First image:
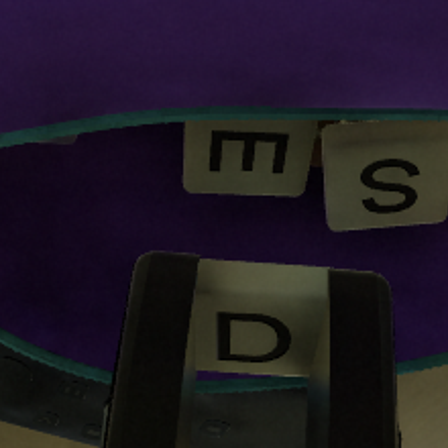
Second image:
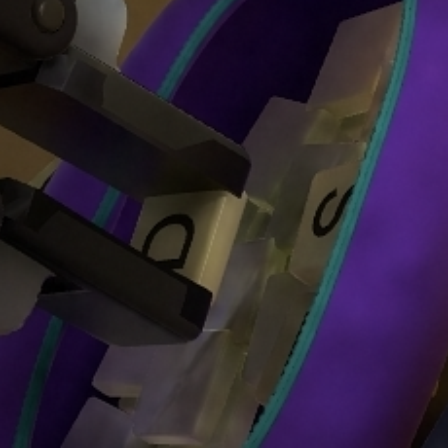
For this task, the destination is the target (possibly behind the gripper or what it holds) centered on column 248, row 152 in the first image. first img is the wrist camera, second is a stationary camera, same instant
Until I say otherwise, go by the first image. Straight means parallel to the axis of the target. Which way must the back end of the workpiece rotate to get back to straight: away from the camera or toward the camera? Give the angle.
Toward the camera, 2°

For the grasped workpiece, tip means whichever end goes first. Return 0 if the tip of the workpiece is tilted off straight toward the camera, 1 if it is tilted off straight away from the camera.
0

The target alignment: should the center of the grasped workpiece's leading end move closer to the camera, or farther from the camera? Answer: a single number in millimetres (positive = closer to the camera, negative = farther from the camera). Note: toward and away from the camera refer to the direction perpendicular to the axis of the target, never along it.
1.6

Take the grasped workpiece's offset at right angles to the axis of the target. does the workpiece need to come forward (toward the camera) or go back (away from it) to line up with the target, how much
forward, 1.6 mm

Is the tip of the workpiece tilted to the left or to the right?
The tip is tilted to the right.
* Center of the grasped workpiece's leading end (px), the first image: (256, 306)
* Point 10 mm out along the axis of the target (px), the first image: (250, 201)
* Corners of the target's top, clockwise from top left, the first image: (184, 98), (323, 105), (304, 200), (181, 195)
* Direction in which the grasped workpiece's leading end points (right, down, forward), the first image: [0.04, -0.82, 0.57]
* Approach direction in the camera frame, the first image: [-0.05, -0.81, 0.59]
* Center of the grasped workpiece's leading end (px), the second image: (191, 255)
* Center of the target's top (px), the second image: (310, 343)
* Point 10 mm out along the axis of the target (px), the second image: (263, 311)
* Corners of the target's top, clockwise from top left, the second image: (293, 290), (372, 286), (327, 400), (248, 400)
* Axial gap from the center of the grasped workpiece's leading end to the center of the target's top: 26.6 mm
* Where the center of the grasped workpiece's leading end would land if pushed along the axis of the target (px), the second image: (317, 341)
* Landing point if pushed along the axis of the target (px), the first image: (250, 160)

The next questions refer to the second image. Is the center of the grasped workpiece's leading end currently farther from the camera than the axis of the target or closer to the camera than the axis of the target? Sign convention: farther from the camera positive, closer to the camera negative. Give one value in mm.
-1.3
